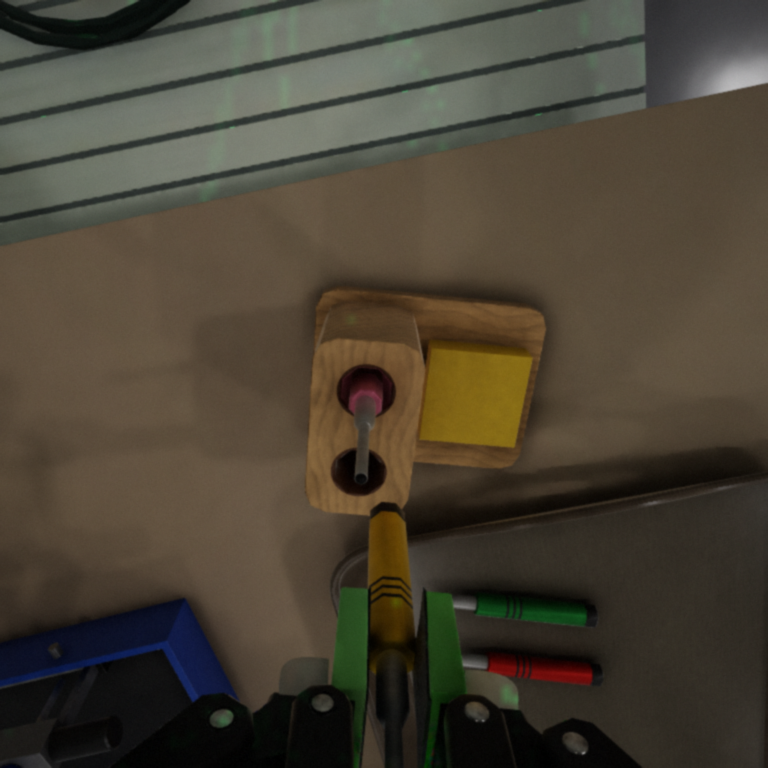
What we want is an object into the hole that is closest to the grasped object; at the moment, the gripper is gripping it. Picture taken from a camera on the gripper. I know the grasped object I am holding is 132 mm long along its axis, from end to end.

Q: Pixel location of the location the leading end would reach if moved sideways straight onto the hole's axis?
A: x=355, y=516

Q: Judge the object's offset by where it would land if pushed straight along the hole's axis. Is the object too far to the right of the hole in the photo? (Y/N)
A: Y

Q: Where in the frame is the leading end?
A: x=386, y=516

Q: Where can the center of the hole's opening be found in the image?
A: x=358, y=472

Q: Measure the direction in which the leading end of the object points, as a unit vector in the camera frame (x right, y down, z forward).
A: [-0.01, -0.29, 0.96]

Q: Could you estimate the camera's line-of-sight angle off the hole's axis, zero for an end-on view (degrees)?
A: 30

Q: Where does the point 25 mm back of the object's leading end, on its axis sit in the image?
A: x=388, y=553

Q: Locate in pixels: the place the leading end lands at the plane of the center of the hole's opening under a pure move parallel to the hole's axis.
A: x=386, y=471

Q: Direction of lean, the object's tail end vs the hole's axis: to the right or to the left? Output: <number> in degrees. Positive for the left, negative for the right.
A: 0

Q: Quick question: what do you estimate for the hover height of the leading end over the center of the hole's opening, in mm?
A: 33.4

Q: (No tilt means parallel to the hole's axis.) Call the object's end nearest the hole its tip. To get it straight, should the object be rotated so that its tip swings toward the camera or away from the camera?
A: Toward the camera
